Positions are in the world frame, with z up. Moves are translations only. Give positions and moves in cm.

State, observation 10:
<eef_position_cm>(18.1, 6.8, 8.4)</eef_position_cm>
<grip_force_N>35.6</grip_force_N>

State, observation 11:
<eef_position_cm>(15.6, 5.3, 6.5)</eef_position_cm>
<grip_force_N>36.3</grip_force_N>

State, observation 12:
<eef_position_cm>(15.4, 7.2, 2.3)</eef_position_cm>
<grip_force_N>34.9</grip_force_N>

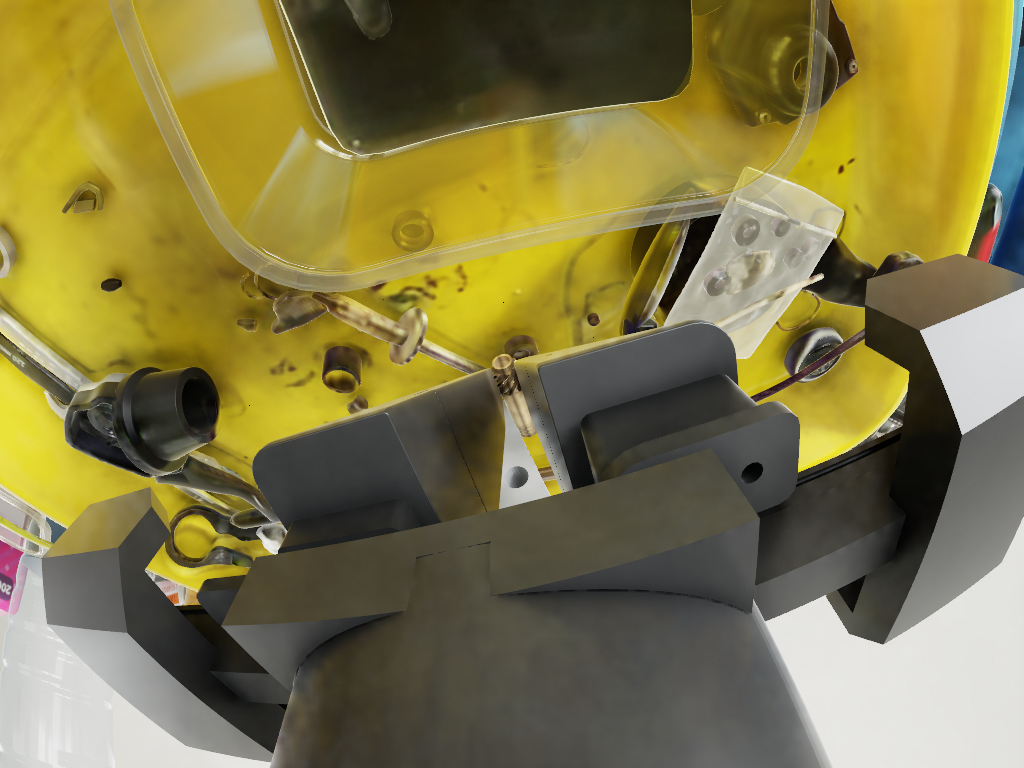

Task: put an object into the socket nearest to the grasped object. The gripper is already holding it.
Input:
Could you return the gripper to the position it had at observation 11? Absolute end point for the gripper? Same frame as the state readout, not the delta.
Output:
(15.6, 5.3, 6.5)
